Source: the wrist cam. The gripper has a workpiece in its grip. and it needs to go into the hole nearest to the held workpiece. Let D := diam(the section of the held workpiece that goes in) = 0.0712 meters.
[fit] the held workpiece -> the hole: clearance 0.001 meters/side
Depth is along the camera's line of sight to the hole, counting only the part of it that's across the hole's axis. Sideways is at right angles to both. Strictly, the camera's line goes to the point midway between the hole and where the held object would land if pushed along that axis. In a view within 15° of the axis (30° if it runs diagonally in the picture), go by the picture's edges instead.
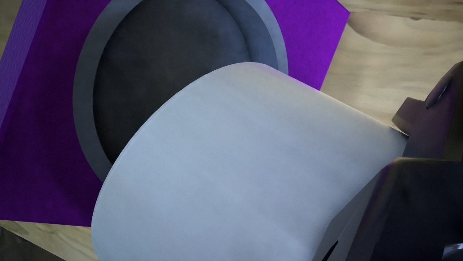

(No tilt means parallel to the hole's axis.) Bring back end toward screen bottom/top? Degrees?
Toward screen top, 12°
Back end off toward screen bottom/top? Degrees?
Toward screen bottom, 12°
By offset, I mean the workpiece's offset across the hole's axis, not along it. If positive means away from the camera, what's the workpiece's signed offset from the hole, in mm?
-5 mm
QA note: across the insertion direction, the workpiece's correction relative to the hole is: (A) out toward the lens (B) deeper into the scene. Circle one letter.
B
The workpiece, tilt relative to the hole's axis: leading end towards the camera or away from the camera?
towards
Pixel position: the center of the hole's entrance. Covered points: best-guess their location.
(201, 97)
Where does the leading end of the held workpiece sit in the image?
(201, 169)
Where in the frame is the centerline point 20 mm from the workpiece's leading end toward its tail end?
(252, 216)
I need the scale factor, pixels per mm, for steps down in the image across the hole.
2.9
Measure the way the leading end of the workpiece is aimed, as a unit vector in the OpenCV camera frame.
[-0.70, -0.54, 0.46]
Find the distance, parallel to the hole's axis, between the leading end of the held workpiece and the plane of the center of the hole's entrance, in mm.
23 mm
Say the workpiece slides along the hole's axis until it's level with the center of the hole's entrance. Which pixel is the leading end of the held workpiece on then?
(163, 145)
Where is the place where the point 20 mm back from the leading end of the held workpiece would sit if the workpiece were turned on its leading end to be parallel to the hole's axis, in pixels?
(246, 198)
